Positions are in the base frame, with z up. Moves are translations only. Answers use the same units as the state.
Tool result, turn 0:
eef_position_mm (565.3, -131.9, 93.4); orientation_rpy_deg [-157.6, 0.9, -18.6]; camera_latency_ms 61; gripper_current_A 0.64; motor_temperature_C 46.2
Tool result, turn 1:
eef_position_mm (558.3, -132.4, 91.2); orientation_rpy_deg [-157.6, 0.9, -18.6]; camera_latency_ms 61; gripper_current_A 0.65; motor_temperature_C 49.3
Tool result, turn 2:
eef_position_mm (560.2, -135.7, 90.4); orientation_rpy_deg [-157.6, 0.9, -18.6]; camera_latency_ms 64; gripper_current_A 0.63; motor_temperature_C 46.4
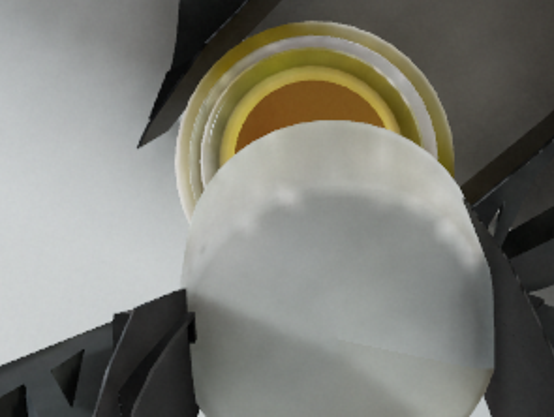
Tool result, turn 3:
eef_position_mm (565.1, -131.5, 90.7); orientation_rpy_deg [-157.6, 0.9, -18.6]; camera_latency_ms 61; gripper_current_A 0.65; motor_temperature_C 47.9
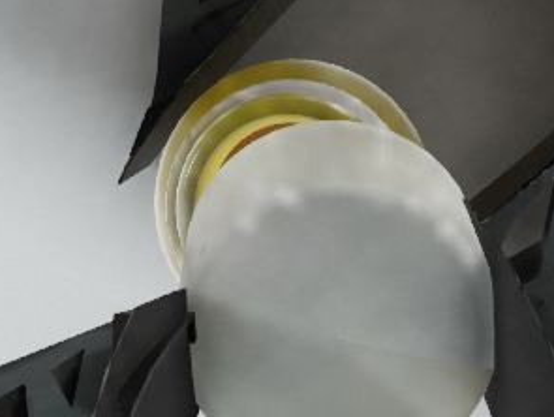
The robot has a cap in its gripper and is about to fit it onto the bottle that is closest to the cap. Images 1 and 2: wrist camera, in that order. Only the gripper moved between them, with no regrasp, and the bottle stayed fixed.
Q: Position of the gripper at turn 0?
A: (565.3, -131.9, 93.4)
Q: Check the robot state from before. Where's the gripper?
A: (565.1, -131.5, 90.7)
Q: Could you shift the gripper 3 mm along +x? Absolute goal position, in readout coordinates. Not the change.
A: (568.1, -131.5, 90.7)
